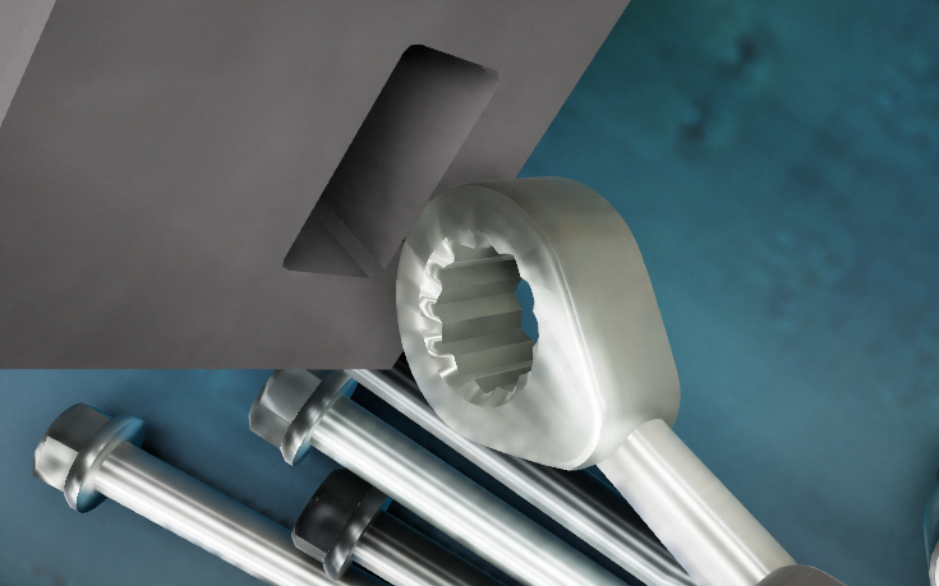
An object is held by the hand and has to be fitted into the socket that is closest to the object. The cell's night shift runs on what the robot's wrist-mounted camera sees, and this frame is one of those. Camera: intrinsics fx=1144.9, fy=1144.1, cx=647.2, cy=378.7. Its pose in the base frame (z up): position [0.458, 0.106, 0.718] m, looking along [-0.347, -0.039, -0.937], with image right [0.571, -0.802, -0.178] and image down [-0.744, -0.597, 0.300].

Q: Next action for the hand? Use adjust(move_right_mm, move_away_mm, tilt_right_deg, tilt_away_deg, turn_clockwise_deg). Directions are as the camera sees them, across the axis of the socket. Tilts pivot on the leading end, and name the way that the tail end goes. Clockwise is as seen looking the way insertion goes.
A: adjust(-0.1, 0.0, 0, 0, 14)

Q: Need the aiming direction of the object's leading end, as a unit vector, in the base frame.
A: [0.00, 0.89, -0.46]

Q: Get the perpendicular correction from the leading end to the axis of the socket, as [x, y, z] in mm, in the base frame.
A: [-0.1, 0.0, 0.1]

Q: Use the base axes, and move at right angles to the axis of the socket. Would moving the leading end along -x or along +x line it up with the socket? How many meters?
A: 0.0001 m -x

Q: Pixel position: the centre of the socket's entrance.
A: (393, 170)

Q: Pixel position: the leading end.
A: (449, 230)

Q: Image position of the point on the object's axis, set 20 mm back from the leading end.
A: (632, 431)

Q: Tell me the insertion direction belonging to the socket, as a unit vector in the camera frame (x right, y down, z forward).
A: [-0.63, -0.67, 0.39]

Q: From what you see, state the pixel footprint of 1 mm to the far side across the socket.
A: 9.2

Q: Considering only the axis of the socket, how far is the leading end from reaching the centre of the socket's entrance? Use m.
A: 0.0068 m

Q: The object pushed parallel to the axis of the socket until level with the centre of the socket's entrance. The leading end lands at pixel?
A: (394, 170)

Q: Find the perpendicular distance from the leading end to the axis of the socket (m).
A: 0.0001
